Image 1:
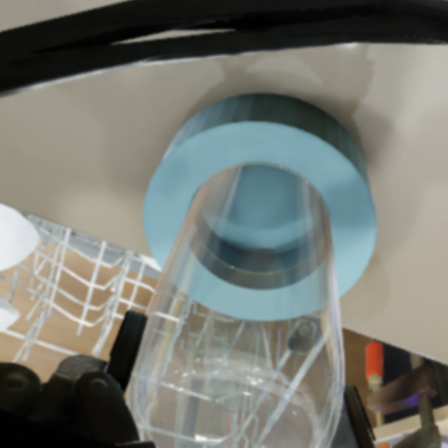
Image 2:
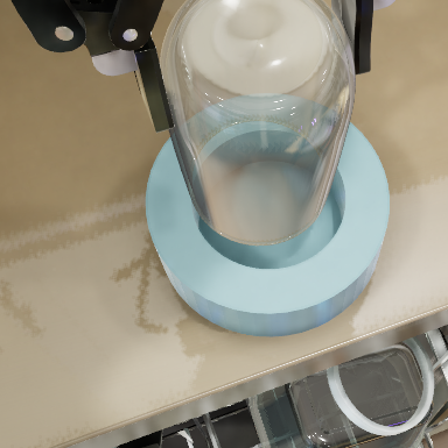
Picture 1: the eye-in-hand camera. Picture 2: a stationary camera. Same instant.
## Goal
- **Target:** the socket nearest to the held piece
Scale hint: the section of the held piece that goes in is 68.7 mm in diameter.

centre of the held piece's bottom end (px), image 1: [259, 220]
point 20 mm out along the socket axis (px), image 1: [254, 255]
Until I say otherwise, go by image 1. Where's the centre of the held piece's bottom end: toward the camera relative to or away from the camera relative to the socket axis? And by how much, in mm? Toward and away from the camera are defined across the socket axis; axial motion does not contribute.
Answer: toward, 8.2 mm
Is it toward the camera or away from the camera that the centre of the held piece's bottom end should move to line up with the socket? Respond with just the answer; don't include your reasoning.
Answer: away
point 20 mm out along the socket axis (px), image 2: [268, 178]
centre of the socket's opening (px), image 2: [269, 197]
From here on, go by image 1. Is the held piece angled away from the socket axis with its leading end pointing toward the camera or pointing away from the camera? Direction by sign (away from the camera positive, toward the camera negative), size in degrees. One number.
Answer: -3
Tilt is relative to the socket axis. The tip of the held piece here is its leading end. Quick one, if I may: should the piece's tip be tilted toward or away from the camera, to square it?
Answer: Away
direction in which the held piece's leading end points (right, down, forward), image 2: [-0.12, 0.30, 0.95]
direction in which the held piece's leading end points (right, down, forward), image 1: [0.08, -0.49, 0.87]
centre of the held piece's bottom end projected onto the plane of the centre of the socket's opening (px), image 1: [260, 217]
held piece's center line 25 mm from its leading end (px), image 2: [259, 157]
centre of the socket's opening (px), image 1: [258, 231]
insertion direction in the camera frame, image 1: [0.08, -0.45, 0.89]
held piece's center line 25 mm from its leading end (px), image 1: [254, 253]
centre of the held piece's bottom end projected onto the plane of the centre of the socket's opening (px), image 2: [259, 184]
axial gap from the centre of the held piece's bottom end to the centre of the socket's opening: 3.6 mm
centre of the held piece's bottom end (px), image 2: [259, 180]
